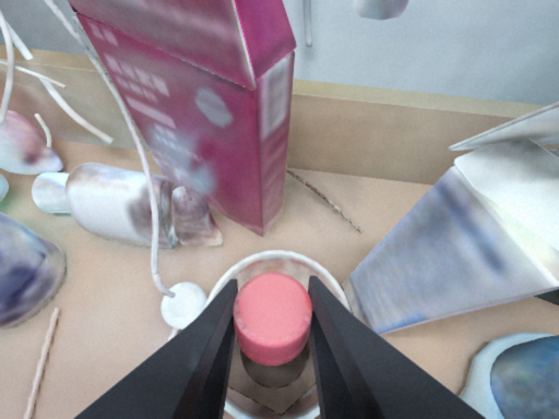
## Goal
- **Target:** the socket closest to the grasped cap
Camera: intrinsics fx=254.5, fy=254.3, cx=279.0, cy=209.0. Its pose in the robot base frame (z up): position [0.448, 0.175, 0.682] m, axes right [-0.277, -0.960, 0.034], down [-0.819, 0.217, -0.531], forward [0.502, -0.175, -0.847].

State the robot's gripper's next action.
Tilt the grasped cap's top 17 degrees toward the bottom of the picture, pivoting on its leading end. Shift the grasped cap 0.0018 m right and 0.0065 m toward the bottom of the picture. Then guide it straight in.

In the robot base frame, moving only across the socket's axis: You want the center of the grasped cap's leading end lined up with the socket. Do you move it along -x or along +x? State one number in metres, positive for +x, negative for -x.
-0.0068

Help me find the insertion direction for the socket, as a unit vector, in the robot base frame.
[0.00, 0.00, -1.00]

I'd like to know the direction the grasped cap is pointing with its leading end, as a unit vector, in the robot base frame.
[-0.28, 0.09, -0.96]
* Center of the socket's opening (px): (275, 346)
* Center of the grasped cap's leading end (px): (272, 324)
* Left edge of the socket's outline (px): (240, 346)
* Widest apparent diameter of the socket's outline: 79 px
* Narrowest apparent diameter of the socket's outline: 69 px
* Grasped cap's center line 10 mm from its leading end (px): (272, 313)
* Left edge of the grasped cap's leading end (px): (235, 324)
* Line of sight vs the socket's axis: 4 degrees
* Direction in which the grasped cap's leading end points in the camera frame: [-0.04, 0.76, 0.65]
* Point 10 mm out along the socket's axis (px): (275, 344)

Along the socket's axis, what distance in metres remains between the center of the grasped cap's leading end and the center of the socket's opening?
Can't tell exactly when looking along the axis: about 0.0180 to 0.0340 m. A side view would settle it.
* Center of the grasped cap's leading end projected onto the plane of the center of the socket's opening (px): (271, 332)
